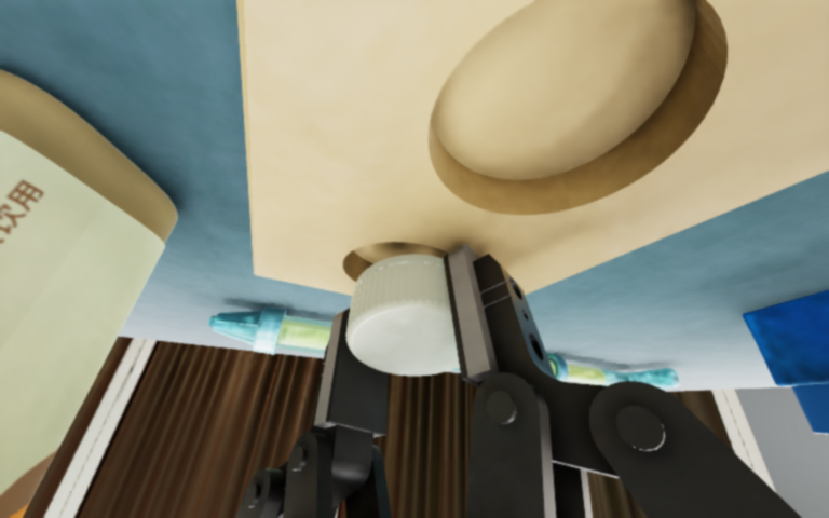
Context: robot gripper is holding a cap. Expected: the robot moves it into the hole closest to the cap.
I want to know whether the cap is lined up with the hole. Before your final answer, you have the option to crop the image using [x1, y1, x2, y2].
[260, 130, 550, 420]
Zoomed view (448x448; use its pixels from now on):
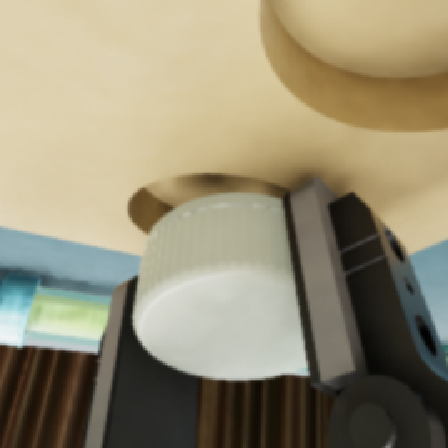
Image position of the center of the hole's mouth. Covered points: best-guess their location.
(223, 222)
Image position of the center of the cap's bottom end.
(238, 259)
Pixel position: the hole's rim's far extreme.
(222, 256)
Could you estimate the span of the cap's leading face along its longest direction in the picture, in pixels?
187
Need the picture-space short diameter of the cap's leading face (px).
119
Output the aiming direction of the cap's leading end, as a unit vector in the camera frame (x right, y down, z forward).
[0.00, -0.69, 0.73]
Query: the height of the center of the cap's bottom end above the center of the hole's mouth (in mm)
8.8
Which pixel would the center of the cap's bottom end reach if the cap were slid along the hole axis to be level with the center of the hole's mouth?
(240, 223)
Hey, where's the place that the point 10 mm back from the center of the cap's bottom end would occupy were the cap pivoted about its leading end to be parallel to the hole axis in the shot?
(235, 304)
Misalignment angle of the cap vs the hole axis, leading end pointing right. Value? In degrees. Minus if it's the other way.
-3
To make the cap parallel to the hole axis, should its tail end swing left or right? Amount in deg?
3° left
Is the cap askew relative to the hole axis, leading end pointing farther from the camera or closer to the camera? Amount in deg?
19° farther
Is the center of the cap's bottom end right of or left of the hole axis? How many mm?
3.9 mm right
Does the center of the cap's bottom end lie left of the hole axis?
no
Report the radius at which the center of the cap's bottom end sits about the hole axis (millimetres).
3.9
